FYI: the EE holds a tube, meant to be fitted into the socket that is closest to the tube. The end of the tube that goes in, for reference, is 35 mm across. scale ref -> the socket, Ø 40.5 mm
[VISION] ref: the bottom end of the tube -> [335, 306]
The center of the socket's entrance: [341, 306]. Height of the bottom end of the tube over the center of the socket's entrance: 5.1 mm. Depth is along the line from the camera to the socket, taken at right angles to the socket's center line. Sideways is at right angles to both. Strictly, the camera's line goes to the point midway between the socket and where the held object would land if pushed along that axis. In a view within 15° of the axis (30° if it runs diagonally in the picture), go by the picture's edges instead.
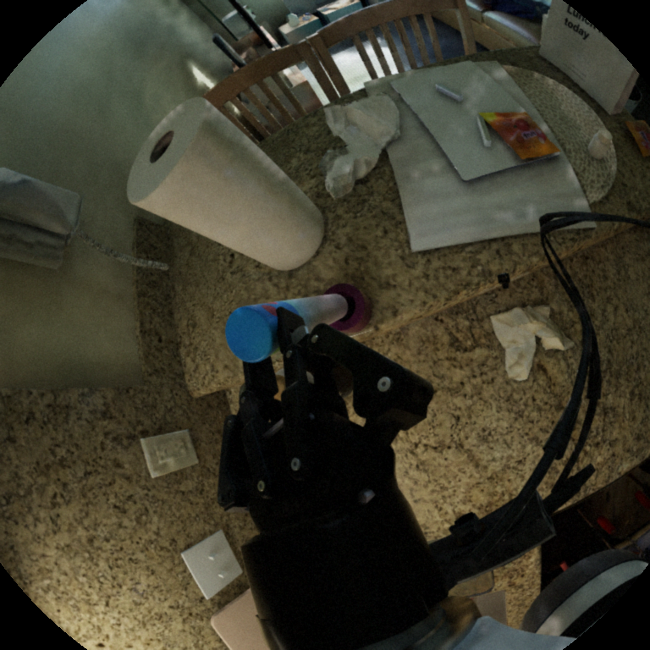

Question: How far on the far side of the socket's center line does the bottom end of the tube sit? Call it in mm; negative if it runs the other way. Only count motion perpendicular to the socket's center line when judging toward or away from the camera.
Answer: 5.2
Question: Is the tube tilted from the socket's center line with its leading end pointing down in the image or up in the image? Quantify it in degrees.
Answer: Up, 10 degrees
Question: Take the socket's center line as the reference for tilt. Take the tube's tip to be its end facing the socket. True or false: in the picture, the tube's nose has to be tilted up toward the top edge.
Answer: False
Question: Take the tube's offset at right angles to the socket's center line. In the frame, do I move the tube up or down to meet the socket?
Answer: up
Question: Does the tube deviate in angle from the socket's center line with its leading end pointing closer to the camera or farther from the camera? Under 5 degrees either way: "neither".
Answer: Farther
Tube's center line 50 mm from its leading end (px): [324, 310]
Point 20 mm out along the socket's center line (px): [335, 304]
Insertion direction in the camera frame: [0.39, 0.10, 0.92]
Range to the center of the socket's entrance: 37.2 cm
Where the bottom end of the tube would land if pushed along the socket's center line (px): [336, 307]
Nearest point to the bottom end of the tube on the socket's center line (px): [339, 306]
